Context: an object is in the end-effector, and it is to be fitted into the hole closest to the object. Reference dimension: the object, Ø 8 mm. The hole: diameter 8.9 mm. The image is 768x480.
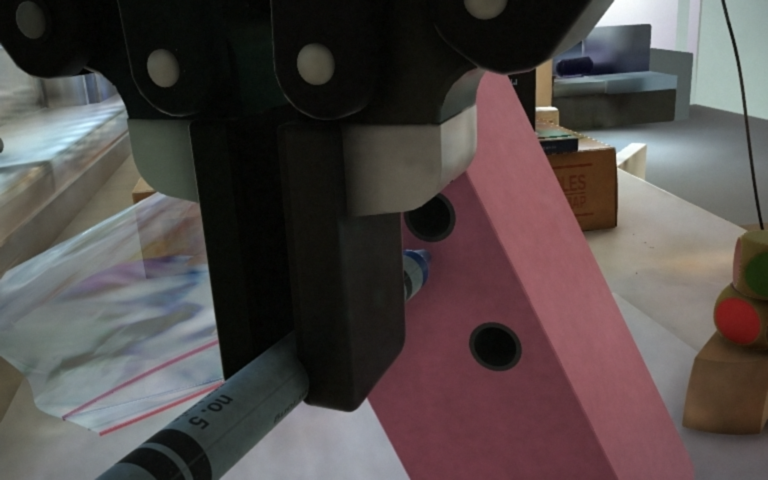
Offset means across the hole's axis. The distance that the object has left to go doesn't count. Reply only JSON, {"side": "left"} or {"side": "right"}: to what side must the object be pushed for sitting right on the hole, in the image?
{"side": "left"}
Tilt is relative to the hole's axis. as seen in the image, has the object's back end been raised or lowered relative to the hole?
it's been raised.
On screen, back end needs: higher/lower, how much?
Lower, 3°
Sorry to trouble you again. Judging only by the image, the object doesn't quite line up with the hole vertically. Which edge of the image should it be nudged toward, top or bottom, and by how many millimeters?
Top, 7.2 mm
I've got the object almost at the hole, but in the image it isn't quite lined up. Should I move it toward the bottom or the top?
top
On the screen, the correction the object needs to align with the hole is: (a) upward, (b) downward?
(a) upward
